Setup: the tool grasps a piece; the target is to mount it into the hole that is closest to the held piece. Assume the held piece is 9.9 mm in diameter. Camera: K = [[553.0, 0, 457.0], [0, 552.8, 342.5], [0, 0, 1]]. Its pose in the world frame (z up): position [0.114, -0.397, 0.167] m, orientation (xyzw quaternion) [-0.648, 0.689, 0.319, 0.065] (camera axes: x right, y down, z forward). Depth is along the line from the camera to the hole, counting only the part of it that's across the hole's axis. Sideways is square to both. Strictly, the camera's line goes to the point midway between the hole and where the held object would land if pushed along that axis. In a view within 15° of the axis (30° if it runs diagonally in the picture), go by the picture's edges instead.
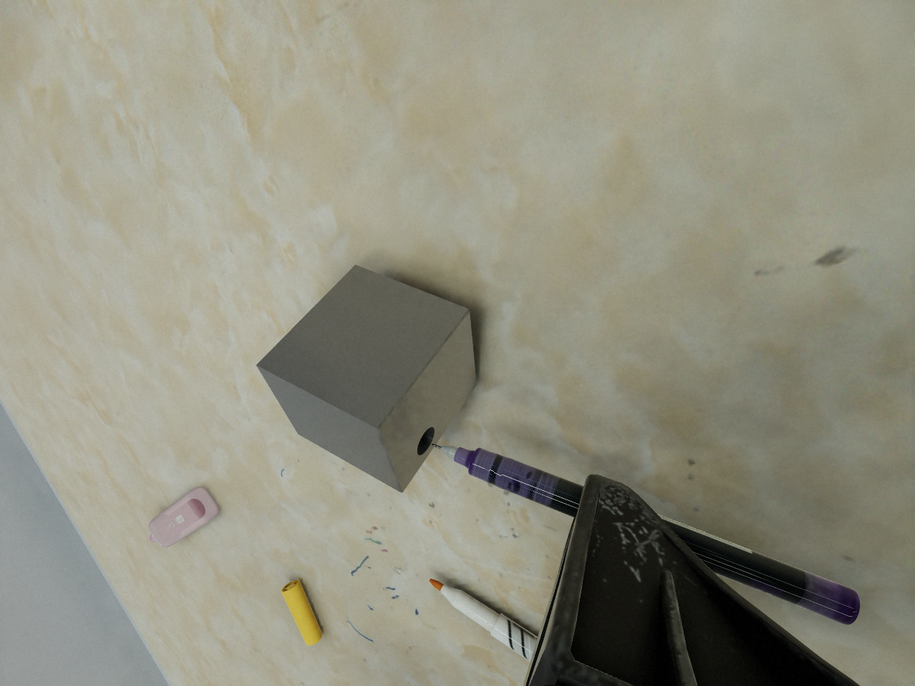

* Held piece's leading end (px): [431, 444]
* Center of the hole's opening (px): [425, 441]

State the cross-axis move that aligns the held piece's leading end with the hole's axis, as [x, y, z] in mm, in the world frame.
[-5.3, 1.9, -6.2]
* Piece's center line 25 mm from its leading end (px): [503, 472]

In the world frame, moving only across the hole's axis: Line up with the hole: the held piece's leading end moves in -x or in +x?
-x
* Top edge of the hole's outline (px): [433, 427]
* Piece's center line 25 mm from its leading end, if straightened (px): [499, 479]
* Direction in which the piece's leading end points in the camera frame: [-0.92, -0.30, 0.26]

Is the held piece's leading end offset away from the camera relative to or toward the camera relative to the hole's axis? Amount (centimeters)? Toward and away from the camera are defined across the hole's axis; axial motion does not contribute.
0.84 cm toward

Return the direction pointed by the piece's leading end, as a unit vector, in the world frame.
[0.34, 0.93, 0.15]
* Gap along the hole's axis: 0.55 cm

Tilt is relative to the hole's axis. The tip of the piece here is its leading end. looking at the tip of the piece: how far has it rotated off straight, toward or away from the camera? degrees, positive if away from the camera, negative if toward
-6°

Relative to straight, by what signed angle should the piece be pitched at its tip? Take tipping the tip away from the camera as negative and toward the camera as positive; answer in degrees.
-6°

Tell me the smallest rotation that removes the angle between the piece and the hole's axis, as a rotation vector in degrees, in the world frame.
[-8, 3, 0]
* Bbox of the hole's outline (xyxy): [417, 427, 434, 455]

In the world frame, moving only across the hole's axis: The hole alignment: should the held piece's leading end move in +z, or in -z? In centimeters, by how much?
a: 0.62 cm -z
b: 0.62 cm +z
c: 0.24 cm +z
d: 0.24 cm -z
a
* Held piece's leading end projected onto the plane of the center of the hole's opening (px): [417, 437]

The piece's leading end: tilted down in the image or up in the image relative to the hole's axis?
Down

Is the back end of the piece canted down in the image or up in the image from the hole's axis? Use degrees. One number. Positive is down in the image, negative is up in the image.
-6
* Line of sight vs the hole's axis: 69 deg
